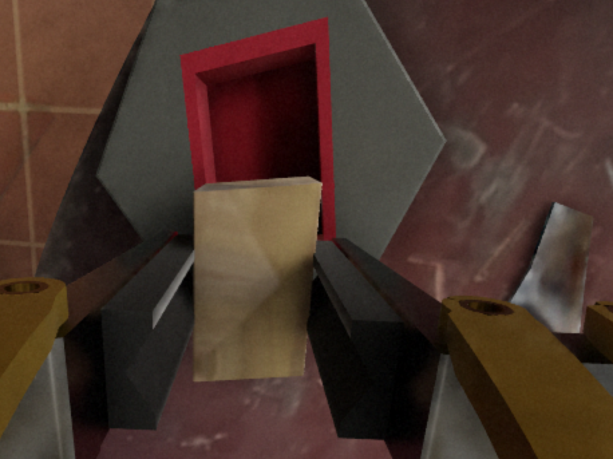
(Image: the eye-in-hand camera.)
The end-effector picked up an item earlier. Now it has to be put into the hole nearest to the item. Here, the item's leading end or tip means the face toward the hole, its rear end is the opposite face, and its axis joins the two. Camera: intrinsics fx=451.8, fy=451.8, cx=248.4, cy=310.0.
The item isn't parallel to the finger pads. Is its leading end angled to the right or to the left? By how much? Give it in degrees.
0 degrees
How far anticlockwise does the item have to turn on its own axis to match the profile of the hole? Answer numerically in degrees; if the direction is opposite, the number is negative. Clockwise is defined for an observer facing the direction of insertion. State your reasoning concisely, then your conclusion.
Across its leading end, its midline runs from [204, 261] to [301, 265]
Matched to the hole, that would run from [205, 267] to [301, 259]
So it's rolled about 8° clockwise
Answer: 8
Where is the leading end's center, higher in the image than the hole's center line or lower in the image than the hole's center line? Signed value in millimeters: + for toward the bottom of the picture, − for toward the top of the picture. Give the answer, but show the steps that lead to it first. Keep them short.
Leading end at [253, 263], hole at [261, 158]
Gap along the axis ≈ 6.5 mm
Pushed straight in, it lands at [255, 260]
Its miss has a component of 101.3 px toward the bottom of the picture
Scale that way ≈ 3.25 px/mm
Offset = 101.3 / 3.25 = 31.2 mm
Answer: 31.2
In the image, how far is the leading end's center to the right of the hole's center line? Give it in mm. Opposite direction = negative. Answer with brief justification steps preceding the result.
Leading end at [253, 263], hole at [261, 158]
Gap along the axis ≈ 6.5 mm
Pushed straight in, it lands at [255, 260]
Its miss has a component of 5.1 px to the left
Scale that way ≈ 3.16 px/mm
Offset = 5.1 / 3.16 = 1.6 mm
Answer: -1.6
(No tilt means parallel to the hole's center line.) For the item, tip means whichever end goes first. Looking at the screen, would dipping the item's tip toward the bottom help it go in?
Yes
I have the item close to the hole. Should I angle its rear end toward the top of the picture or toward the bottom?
Top
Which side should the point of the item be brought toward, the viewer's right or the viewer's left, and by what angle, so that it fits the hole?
The viewer's right, 6°
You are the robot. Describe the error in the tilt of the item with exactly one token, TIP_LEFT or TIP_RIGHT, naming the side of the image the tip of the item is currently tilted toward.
TIP_LEFT
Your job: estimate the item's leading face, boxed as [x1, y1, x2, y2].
[203, 176, 308, 340]
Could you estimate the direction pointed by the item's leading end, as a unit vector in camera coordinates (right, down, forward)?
[0.01, -0.34, 0.94]
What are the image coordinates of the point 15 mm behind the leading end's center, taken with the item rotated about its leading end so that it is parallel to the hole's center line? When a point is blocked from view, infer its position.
[246, 272]
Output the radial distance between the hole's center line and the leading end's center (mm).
31.3 mm
